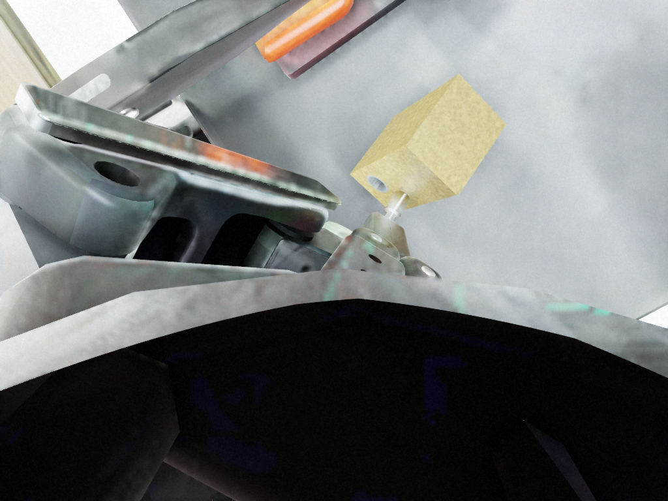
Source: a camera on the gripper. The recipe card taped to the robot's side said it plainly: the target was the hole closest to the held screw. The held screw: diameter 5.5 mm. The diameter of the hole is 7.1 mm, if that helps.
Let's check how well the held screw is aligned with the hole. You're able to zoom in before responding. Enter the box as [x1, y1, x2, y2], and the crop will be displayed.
[350, 130, 470, 250]
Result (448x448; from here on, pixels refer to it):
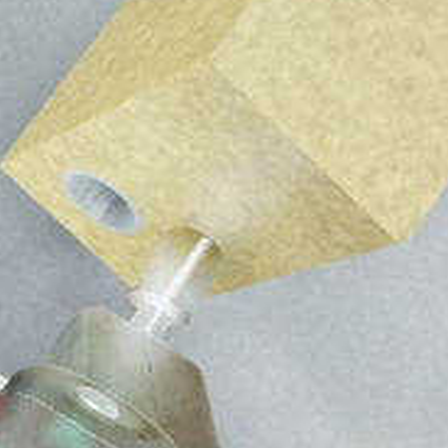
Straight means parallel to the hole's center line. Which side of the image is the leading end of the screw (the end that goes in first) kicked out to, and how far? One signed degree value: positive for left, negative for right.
4°
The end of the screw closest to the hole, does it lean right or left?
It leans left.
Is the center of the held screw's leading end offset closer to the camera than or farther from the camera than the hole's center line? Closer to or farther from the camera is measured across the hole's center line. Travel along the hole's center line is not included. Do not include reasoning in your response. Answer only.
closer
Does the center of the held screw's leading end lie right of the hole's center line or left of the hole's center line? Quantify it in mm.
right, 9 mm
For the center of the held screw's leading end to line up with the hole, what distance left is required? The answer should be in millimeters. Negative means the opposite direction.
+9
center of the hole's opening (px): [101, 202]
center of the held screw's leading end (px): [197, 244]
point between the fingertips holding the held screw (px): [91, 423]
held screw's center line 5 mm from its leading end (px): [169, 289]
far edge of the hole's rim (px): [92, 216]
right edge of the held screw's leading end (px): [224, 261]
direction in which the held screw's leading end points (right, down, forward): [0.52, -0.81, 0.27]
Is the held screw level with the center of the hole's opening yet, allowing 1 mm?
yes
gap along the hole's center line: 1 mm
